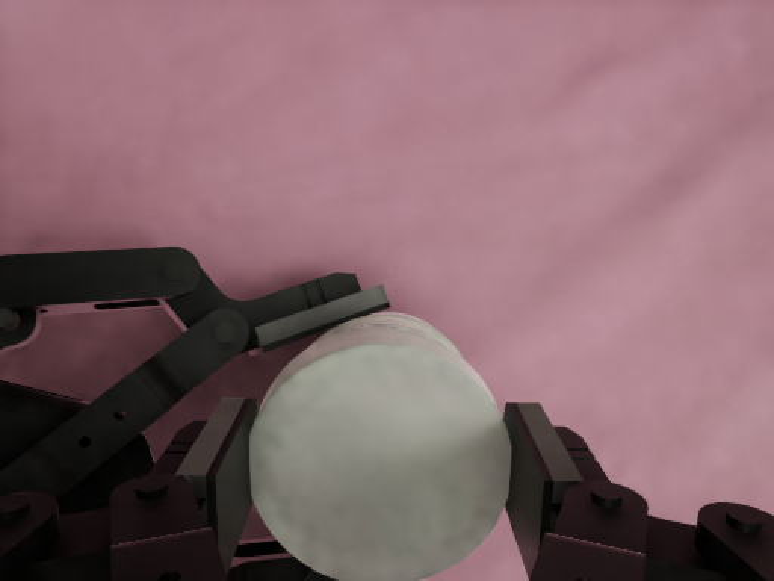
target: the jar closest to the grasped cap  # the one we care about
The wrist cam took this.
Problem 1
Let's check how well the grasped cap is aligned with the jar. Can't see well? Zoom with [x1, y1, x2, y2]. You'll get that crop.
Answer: [190, 211, 560, 581]
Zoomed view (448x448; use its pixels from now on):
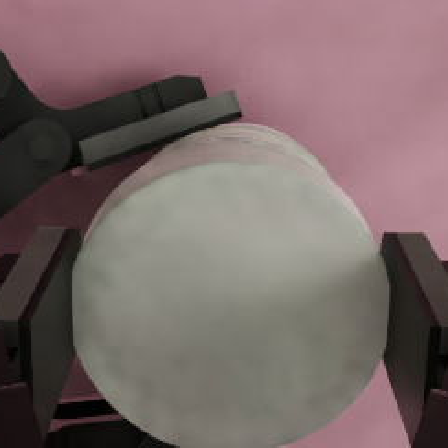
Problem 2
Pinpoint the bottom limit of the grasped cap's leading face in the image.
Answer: (229, 412)
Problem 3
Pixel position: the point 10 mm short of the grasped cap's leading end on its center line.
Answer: (227, 307)
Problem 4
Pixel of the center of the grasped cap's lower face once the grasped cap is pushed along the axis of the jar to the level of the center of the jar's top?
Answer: (228, 272)
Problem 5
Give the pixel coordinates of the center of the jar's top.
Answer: (229, 253)
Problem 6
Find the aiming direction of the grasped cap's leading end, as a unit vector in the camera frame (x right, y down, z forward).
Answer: [0.01, -0.24, 0.97]
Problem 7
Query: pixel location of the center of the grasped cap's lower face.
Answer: (228, 281)
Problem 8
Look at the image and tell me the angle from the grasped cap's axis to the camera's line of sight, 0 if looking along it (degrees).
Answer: 26.0 degrees
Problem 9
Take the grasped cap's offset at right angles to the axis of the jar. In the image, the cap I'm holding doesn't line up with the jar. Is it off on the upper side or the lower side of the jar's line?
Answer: lower
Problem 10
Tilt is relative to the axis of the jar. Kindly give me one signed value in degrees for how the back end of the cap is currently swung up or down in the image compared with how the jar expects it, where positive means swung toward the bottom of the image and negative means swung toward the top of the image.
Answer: +14.1°
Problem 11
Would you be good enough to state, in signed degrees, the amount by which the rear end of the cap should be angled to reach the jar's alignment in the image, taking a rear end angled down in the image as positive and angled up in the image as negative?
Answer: -14.1°
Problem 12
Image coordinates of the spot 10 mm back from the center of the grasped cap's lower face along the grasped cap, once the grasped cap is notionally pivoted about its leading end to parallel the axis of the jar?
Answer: (228, 293)
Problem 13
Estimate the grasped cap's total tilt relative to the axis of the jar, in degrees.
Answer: 14.1 degrees
